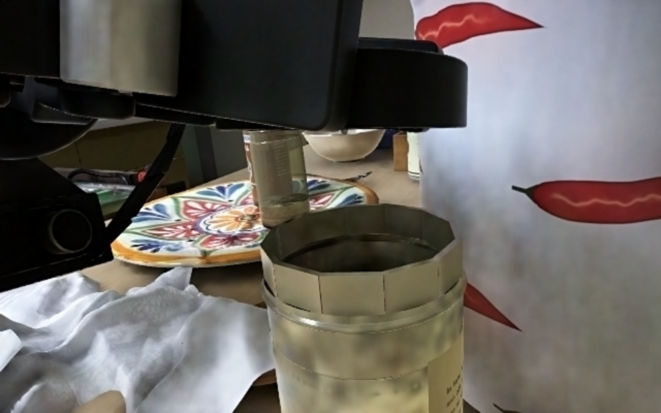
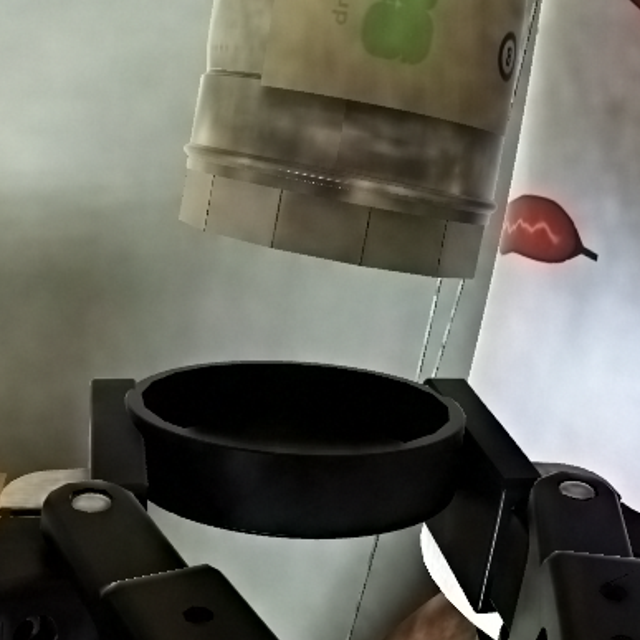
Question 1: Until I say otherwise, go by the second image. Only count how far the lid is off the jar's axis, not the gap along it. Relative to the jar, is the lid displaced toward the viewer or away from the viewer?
Toward the viewer

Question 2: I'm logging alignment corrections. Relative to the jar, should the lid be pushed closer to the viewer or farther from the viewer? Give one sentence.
It should be pushed farther from the viewer.

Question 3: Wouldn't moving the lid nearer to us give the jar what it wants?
No

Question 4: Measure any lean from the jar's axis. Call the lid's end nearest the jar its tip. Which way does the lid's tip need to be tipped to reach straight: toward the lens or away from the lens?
Away from the lens, by 2.6°.

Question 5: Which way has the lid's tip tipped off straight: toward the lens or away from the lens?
Toward the lens, by 2.6°.

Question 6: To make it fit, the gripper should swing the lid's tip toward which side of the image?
Right

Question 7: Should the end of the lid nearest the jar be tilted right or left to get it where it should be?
right

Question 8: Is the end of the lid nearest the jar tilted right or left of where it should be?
left
